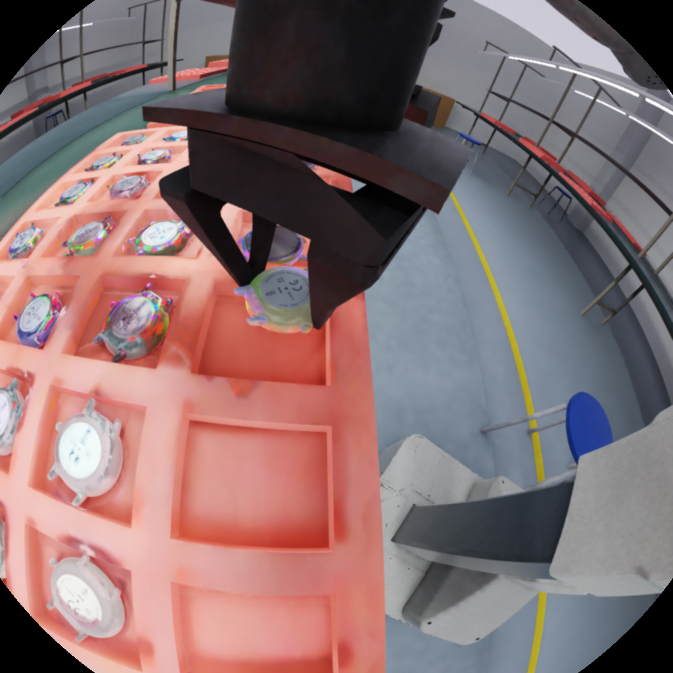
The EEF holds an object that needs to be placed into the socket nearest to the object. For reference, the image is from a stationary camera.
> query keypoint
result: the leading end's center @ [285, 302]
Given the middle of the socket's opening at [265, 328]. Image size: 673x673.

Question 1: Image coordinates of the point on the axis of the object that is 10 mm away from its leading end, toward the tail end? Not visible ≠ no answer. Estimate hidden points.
[286, 289]

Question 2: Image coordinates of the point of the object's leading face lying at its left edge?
[246, 300]

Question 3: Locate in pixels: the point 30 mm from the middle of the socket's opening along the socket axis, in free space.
[266, 289]

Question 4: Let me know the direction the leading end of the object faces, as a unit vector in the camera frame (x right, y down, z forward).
[-0.19, 0.55, 0.81]

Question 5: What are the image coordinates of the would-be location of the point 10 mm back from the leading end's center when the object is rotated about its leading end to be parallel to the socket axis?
[286, 289]

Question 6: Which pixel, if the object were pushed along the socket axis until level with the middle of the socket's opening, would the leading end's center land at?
[285, 305]

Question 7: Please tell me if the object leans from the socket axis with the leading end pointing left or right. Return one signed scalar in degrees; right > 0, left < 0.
1

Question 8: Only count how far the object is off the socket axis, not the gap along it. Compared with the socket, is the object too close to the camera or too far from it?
Too far

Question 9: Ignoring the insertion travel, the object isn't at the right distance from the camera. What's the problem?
It's too far from the camera.

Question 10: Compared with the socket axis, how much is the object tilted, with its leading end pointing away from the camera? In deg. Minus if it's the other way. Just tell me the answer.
-1
